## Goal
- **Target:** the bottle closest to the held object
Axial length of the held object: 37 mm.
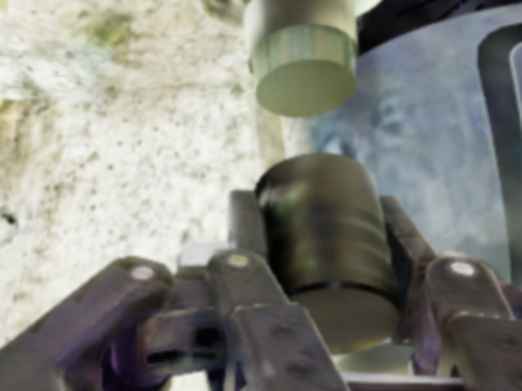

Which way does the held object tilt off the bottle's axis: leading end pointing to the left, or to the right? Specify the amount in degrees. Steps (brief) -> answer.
Leading end at (313, 195)
30 mm back along its center line: (326, 295)
If it were straight, that would be at (323, 310)
The difference has a component of 3.6 px to the right
At about 4.47 px/mm, that's 3.6 / 4.47 = 0.8 mm
Its tail end leans asin(0.8 / 30) = 2° that way, so its leading end points to the left
Final answer: left, 2°
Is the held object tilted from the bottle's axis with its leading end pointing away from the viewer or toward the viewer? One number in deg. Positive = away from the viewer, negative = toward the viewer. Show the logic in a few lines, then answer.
If it were straight, the held object would be seen about 64° from end-on
It's seen about 49° from end-on
Its tail end leans 64 - 49 = 15° toward the viewer, so its leading end points away from the viewer
Final answer: 15
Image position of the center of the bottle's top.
(305, 90)
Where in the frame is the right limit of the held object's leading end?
(376, 188)
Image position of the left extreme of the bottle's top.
(255, 96)
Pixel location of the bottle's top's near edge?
(302, 59)
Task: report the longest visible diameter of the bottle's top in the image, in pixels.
103 px
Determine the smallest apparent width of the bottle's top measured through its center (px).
58 px
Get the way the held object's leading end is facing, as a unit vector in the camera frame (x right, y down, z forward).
[0.05, -0.75, 0.66]
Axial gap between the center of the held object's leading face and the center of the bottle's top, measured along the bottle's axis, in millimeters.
31.8 mm
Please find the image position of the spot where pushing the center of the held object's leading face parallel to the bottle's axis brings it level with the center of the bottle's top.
(304, 92)
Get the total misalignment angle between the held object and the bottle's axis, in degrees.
15°
